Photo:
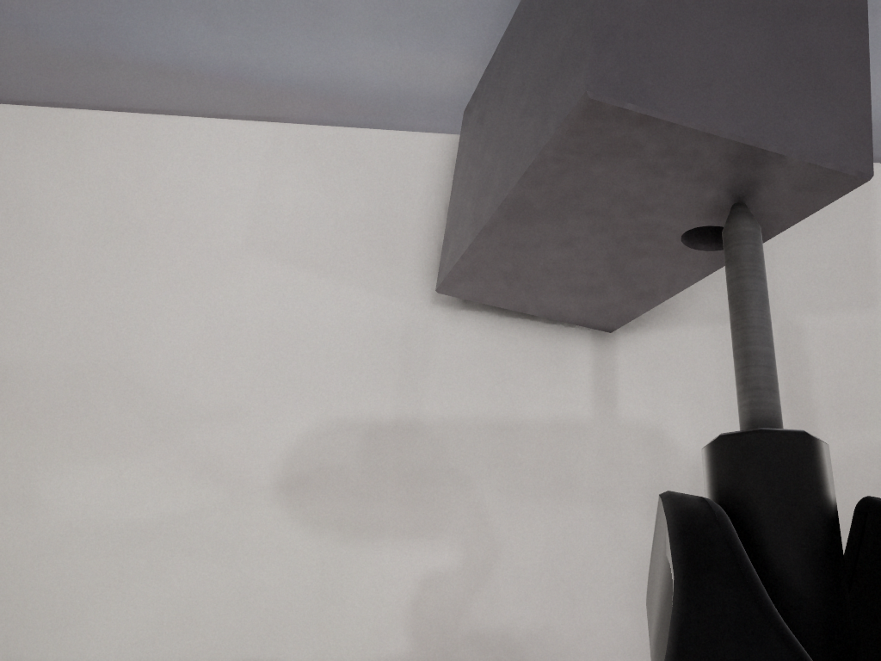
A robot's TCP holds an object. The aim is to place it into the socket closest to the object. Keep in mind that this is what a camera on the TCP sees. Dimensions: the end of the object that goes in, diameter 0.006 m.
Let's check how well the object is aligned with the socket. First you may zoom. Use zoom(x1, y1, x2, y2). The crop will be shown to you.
zoom(581, 120, 881, 420)
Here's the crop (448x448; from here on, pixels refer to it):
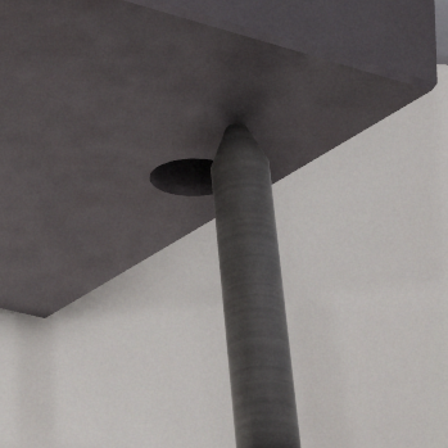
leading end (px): [235, 126]
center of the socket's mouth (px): [193, 177]
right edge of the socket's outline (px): [238, 177]
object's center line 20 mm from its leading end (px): [252, 291]
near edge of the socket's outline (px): [193, 158]
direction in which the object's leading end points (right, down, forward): [0.05, -0.93, 0.37]
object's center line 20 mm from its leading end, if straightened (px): [231, 293]
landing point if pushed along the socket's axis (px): [235, 122]
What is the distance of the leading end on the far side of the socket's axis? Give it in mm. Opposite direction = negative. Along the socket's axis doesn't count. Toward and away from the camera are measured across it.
-13.6
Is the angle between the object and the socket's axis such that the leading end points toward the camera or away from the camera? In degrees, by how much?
1.4° away
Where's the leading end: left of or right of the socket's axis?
right
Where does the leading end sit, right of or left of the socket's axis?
right
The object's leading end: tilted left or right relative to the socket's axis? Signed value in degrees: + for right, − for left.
-5.9
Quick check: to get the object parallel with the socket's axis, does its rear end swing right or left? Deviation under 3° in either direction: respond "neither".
left
